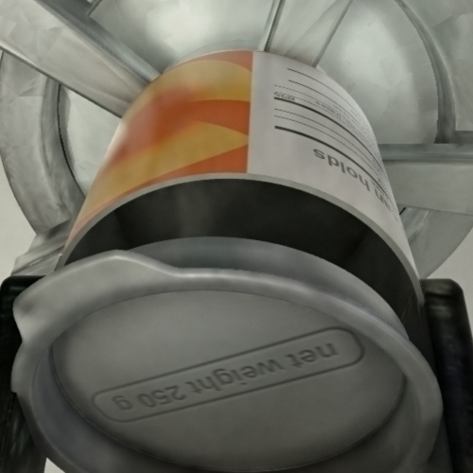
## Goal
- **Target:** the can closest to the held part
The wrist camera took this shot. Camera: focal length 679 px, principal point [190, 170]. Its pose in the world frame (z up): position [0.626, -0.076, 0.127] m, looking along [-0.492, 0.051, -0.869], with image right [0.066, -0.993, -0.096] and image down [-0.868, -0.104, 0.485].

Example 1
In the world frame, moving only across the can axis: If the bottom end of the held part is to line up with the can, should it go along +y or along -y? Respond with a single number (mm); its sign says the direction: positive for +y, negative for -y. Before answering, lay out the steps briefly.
Move right ≈ 1.1 mm, along [0.05, -1.00, 0.00]
Move to the far side ≈ -2.9 mm, along [-1.00, -0.05, 0.00]
y: 1.1 × -1.0 + -2.9 × -0.05 = -1.0 mm
=> -1.0
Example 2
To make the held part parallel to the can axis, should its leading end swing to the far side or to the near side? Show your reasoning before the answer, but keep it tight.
If it were straight, the held part would be seen about 46° from end-on
It's seen about 54° from end-on
Its tail end leans 54 - 46 = 8° to the far side, so its leading end points to the near side
=> far side
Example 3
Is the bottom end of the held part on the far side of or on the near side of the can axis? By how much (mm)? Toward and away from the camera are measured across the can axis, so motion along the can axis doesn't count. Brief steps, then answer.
Leading end at [223, 371], can at [232, 336]
Gap along the axis ≈ 5.5 mm
Pushed straight in, it lands at [225, 348]
Its miss has a component of 12.5 px to the far side
Scale that way ≈ 4.36 px/mm
Offset = 12.5 / 4.36 = 2.9 mm
=> 2.9 mm to the far side
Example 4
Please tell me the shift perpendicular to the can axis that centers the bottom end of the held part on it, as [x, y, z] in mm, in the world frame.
[2.9, -0.9, 0.0]
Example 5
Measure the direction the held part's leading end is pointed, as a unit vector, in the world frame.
[0.14, 0.01, -0.99]
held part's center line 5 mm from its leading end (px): [222, 397]
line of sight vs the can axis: 43°
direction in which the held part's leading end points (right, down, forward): [0.10, -0.60, 0.79]
